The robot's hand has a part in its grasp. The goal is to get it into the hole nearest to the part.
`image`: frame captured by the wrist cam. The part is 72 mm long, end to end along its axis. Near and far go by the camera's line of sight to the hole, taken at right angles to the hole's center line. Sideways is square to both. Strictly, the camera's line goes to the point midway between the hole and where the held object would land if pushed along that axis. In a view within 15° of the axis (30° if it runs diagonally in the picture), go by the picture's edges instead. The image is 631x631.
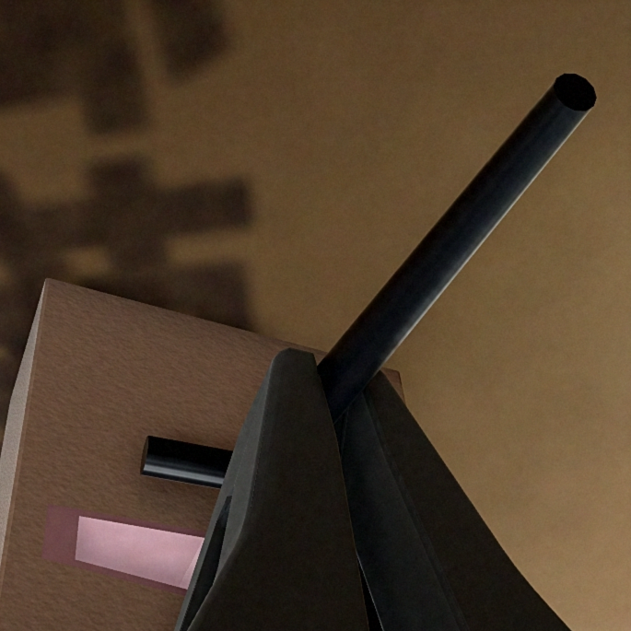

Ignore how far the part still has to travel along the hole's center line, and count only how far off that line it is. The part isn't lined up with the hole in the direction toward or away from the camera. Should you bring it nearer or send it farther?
Nearer
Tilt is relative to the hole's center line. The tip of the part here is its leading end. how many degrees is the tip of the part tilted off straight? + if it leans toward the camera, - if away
-24°
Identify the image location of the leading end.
(254, 482)
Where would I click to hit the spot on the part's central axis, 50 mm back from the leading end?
(422, 277)
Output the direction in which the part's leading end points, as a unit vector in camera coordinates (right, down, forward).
[-0.19, 0.33, 0.92]
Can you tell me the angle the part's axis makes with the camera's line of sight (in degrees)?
25 degrees
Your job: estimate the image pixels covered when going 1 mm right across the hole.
8.7
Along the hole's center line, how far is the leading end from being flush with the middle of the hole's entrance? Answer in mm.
4.2 mm
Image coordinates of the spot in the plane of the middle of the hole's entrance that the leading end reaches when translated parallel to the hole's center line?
(241, 505)
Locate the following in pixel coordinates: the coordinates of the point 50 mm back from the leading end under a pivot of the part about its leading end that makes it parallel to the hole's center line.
(453, 115)
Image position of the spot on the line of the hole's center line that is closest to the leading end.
(216, 542)
